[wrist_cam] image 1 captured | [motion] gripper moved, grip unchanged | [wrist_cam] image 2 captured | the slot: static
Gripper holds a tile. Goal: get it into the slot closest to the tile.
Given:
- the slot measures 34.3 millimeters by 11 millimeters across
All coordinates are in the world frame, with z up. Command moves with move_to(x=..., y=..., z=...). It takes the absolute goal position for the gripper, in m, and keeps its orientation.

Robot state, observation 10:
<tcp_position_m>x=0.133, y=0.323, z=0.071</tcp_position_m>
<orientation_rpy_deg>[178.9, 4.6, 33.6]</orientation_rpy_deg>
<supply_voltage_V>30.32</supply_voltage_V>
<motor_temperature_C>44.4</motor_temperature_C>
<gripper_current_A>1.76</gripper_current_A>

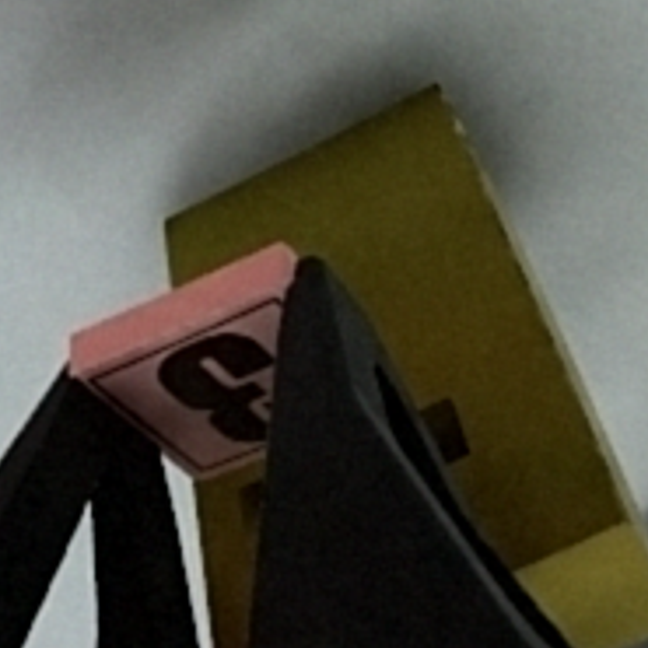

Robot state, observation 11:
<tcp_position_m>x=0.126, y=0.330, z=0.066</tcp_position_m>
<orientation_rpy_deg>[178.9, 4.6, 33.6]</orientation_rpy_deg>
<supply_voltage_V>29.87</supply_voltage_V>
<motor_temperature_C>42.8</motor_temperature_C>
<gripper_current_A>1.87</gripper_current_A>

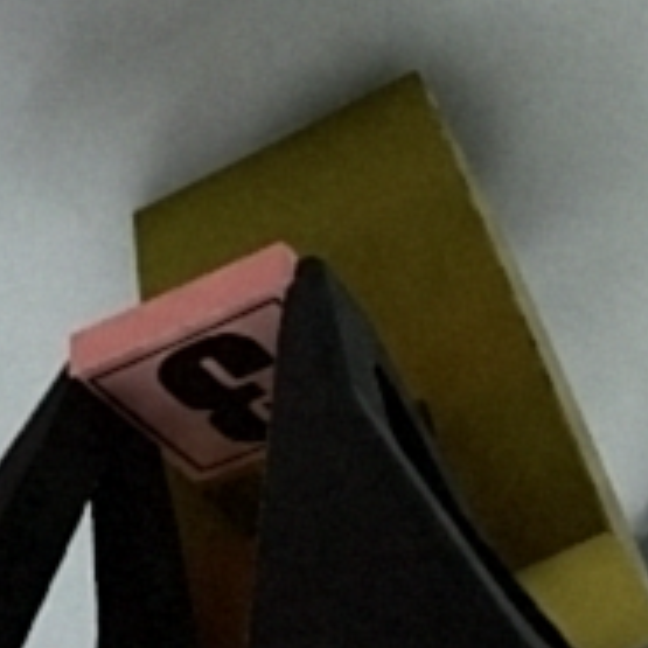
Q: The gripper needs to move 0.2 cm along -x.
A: move_to(x=0.124, y=0.330, z=0.066)
